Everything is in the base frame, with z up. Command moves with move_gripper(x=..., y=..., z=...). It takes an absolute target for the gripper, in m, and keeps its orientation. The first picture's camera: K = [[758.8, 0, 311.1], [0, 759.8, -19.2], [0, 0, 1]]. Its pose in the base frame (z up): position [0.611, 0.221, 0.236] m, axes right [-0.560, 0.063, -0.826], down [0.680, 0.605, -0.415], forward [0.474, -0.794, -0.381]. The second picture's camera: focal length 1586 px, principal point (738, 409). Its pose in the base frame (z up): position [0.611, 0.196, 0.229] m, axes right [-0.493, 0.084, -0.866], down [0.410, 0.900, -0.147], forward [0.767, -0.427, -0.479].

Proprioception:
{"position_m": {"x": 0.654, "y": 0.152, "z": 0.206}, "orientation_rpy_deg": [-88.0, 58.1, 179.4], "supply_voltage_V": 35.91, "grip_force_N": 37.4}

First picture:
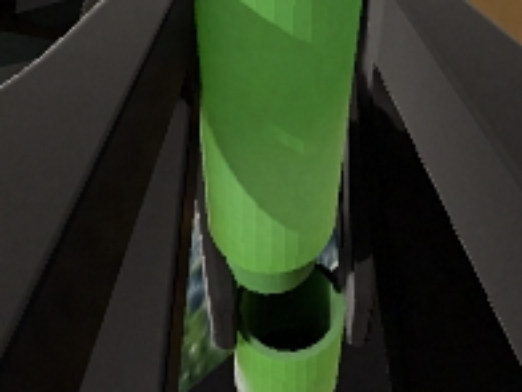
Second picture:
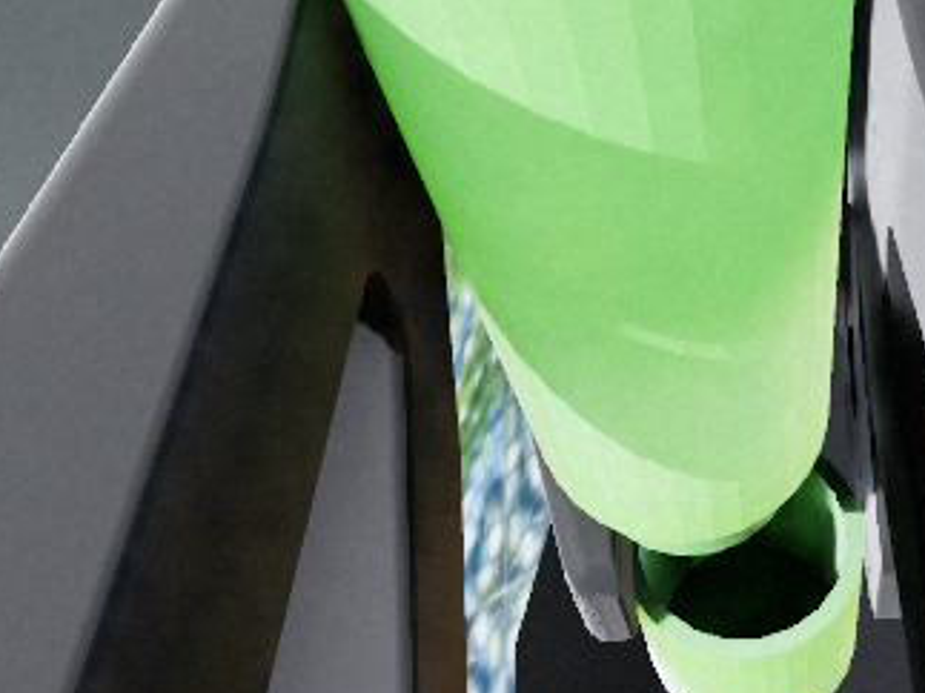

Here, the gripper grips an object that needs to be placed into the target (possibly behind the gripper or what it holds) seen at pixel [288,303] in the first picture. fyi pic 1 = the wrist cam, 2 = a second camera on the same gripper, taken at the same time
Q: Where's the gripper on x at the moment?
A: 0.654 m
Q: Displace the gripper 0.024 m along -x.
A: move_gripper(x=0.630, y=0.152, z=0.206)
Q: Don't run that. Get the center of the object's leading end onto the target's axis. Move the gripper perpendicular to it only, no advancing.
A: move_gripper(x=0.652, y=0.154, z=0.203)
